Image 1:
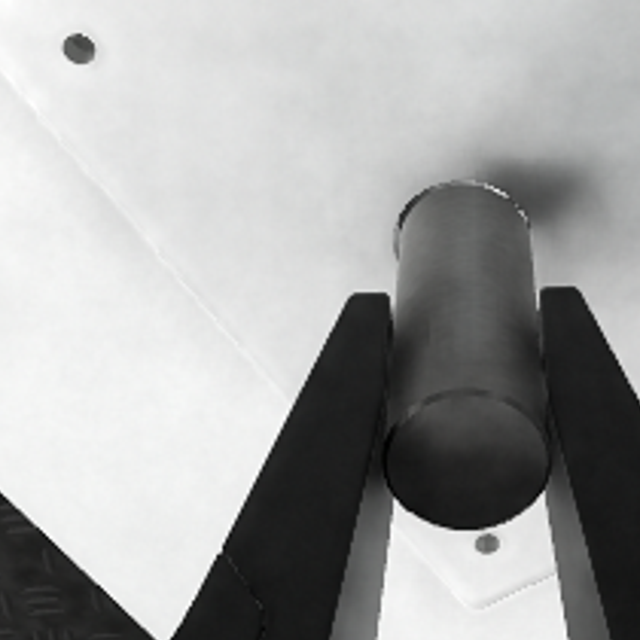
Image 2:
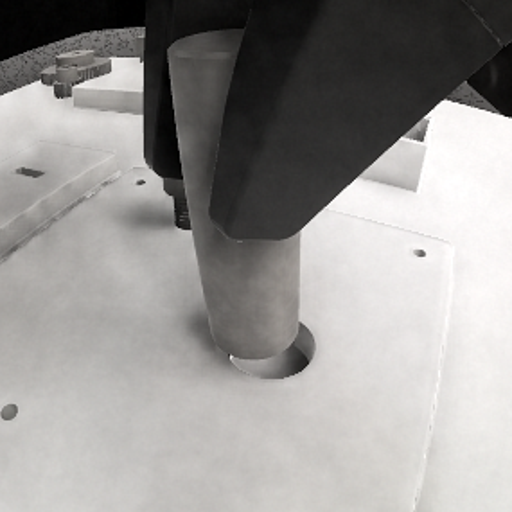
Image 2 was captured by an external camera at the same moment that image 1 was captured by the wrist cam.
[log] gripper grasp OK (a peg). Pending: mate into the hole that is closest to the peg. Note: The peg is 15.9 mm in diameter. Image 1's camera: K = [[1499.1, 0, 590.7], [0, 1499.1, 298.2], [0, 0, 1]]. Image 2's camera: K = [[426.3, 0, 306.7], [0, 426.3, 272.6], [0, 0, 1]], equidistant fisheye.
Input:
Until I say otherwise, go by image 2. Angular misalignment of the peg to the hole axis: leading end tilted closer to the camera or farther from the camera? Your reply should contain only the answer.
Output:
farther
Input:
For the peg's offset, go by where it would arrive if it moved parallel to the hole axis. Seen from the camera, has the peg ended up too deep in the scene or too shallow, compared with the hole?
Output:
Too shallow
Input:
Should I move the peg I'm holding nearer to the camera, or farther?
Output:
I should move it farther.
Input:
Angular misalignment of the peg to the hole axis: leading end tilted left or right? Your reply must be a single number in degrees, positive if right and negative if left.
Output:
3.5
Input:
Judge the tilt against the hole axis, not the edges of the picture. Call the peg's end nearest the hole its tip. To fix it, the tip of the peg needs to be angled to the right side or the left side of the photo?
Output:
It needs to be angled to the left side.
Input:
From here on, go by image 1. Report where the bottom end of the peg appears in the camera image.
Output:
(465, 242)
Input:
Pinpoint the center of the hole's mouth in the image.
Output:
(462, 241)
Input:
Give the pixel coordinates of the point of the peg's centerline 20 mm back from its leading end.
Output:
(466, 318)
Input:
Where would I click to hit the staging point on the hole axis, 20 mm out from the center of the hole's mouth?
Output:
(464, 326)
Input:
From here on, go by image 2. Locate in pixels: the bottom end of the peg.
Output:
(254, 326)
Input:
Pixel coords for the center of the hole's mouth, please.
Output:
(270, 343)
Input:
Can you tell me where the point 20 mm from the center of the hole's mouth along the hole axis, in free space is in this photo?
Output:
(274, 261)
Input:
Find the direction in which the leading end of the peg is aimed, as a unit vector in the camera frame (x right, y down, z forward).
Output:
[-0.03, 0.74, 0.67]
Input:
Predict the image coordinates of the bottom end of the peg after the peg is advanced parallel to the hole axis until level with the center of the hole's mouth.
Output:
(254, 350)
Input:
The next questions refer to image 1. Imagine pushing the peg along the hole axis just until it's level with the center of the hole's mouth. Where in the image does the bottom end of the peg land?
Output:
(464, 216)
